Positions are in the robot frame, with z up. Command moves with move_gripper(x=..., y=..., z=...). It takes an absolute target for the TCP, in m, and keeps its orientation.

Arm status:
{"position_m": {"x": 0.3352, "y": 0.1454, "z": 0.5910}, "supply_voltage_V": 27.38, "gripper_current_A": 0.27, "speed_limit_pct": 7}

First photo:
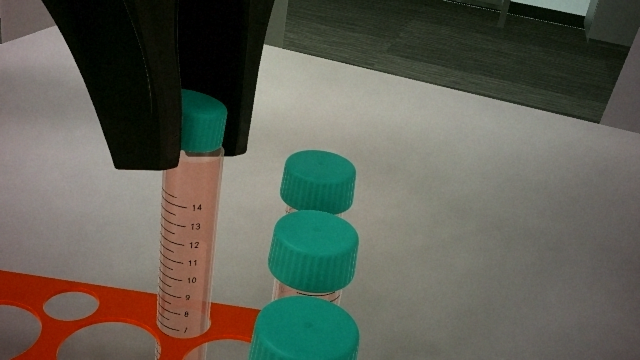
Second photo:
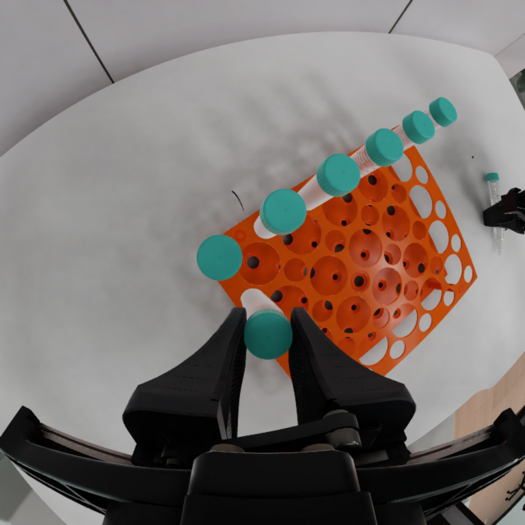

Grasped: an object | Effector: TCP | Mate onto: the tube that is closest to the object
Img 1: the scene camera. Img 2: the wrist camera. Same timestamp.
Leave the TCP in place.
move_gripper(x=0.3352, y=0.1454, z=0.5910)

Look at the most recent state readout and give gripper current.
0.27 A

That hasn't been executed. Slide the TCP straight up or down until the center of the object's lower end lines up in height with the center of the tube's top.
move_gripper(x=0.3352, y=0.1454, z=0.5886)
